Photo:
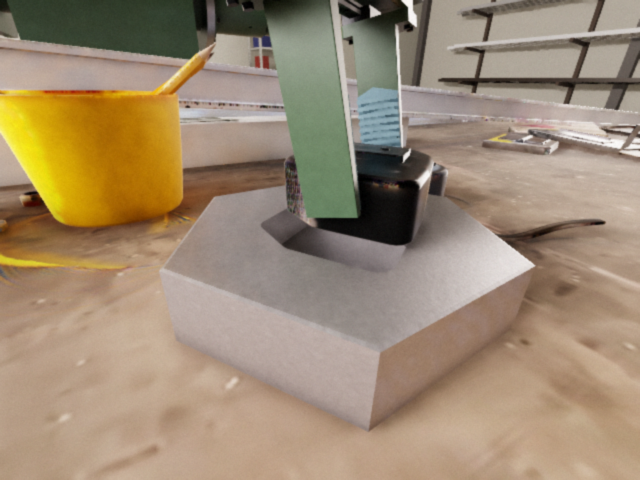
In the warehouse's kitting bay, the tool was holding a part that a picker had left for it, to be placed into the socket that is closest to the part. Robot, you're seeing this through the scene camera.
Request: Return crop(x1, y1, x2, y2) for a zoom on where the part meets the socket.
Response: crop(200, 60, 550, 410)
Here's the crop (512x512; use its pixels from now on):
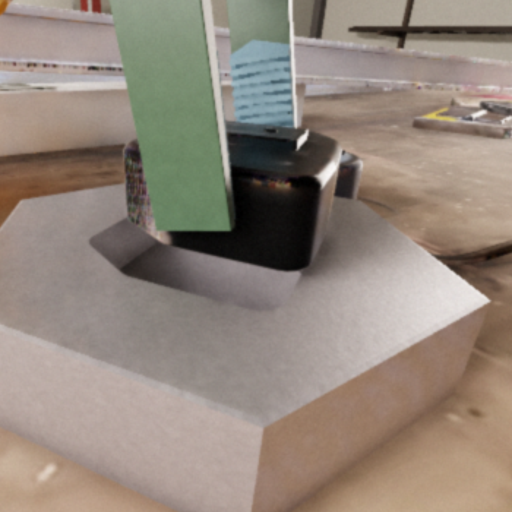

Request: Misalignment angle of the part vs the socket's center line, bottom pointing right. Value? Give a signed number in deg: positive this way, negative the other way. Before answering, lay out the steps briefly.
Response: Bottom at (232, 218)
30 mm back along its center line: (238, 137)
If it were straight, that would be at (239, 137)
The difference has a component of 0.6 px left
At about 2.88 px/mm, that's 0.6 / 2.88 = 0.2 mm
Its back end leans asin(0.2 / 30) = 0° that way
Answer: 0

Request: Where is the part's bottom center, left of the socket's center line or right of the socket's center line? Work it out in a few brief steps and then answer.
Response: Bottom at (232, 218), socket at (206, 238)
Gap along the axis ≈ 2.0 mm
Pushed straight in, it lands at (232, 223)
Its miss has a component of 24.4 px right
Scale that way ≈ 2.74 px/mm
Offset = 24.4 / 2.74 = 8.9 mm
Answer: right

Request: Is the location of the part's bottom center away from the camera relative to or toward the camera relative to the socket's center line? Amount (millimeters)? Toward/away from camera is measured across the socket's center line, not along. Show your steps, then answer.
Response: Bottom at (232, 218), socket at (206, 238)
Gap along the axis ≈ 2.0 mm
Pushed straight in, it lands at (232, 223)
Its miss has a component of 16.7 px away from the camera
Scale that way ≈ 1.04 px/mm
Offset = 16.7 / 1.04 = 16.1 mm
Answer: away, 16.1 mm

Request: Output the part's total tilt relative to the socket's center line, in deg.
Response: 0°

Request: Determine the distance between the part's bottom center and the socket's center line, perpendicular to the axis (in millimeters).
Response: 18.4 mm
